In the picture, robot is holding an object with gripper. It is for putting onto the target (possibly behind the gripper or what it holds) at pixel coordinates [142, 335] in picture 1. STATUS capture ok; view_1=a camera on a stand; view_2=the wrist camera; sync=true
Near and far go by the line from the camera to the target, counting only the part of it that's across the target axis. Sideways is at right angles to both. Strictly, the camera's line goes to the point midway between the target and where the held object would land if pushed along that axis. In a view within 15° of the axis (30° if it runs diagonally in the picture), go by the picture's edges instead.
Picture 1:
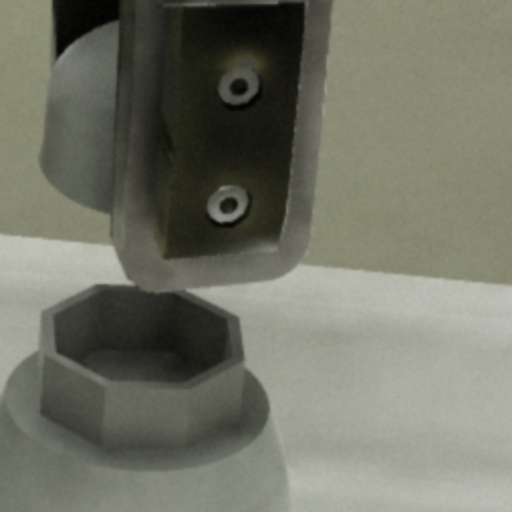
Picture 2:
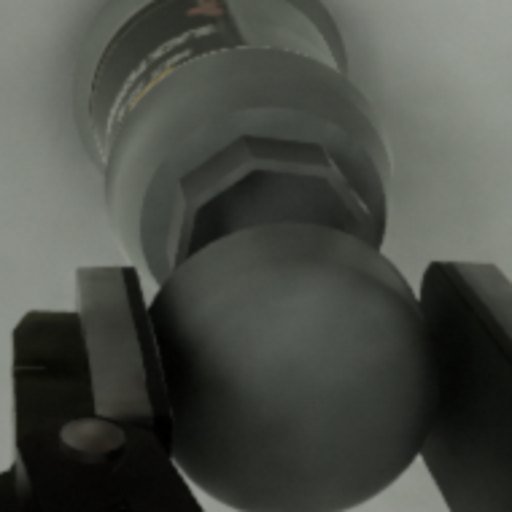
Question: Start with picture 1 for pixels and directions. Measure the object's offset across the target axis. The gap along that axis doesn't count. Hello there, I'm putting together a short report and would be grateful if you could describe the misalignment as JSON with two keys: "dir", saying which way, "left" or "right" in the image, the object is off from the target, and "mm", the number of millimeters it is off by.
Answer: {"dir": "right", "mm": 2.4}
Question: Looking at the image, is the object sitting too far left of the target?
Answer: No
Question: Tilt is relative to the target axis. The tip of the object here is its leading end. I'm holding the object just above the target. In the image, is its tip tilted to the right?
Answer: Yes
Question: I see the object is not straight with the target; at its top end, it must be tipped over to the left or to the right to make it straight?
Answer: It must be tipped to the right.
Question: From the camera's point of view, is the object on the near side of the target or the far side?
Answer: The near side.
